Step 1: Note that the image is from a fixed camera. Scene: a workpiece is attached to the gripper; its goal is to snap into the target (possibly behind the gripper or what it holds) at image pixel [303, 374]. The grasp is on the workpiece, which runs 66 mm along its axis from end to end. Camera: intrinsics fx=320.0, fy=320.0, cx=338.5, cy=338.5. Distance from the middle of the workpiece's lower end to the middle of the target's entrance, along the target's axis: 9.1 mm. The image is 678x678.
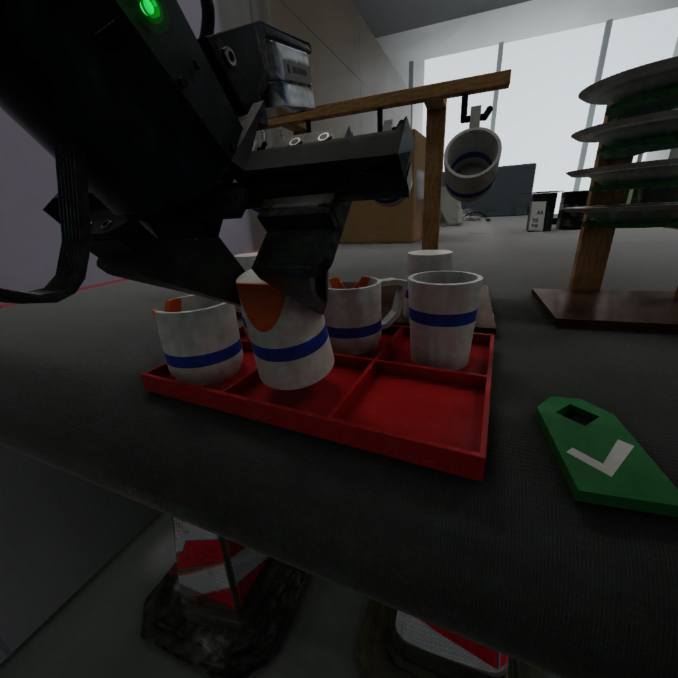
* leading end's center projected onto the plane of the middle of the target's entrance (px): (298, 376)
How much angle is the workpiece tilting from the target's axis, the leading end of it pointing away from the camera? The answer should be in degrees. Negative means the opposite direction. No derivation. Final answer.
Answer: +10
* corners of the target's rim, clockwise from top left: (223, 391), (288, 347), (372, 360), (326, 416)
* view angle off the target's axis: 63 deg
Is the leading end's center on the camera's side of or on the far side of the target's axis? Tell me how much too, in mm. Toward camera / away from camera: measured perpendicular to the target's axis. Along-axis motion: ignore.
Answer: camera's side, 1.3 mm
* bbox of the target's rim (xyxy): [223, 347, 372, 416]
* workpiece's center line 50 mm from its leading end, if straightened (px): (288, 293)
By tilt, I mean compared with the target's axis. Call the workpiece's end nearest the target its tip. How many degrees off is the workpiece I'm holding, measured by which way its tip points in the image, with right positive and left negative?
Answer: 6°
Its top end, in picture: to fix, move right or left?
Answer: right
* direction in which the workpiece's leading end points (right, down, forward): [0.13, 0.84, 0.53]
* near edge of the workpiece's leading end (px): (300, 388)
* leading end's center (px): (296, 364)
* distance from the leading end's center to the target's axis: 3.9 mm
